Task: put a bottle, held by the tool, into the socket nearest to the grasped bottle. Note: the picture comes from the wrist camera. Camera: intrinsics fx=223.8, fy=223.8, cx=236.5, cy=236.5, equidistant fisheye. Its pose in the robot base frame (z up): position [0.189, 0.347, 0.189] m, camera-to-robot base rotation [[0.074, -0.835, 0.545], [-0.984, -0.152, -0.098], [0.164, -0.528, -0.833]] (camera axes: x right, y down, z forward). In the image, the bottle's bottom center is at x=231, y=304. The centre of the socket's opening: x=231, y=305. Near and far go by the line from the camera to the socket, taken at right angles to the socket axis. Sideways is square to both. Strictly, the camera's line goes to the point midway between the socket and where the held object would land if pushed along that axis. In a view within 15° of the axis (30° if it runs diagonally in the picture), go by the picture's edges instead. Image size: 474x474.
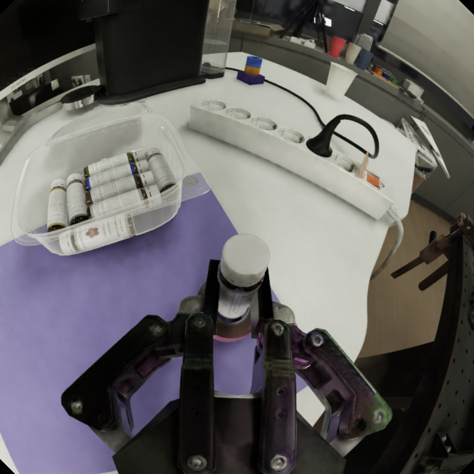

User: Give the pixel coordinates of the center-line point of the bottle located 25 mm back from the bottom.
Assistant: x=234, y=293

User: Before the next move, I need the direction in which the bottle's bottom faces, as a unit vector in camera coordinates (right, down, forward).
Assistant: [-0.11, 0.56, 0.82]

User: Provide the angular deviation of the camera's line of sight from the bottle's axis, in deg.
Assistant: 17.5

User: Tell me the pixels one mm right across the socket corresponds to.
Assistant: 1.3

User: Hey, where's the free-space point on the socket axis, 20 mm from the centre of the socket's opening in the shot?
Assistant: x=235, y=297

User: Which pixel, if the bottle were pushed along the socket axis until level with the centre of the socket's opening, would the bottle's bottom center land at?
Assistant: x=230, y=305

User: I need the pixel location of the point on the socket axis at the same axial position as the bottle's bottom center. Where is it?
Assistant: x=231, y=304

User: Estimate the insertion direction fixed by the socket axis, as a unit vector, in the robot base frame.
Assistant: [0.00, 0.00, -1.00]

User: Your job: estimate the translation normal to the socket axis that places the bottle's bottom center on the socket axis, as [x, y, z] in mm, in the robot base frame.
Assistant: [0.2, -0.2, 0.0]

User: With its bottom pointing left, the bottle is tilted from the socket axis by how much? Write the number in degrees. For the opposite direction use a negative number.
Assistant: -3.6
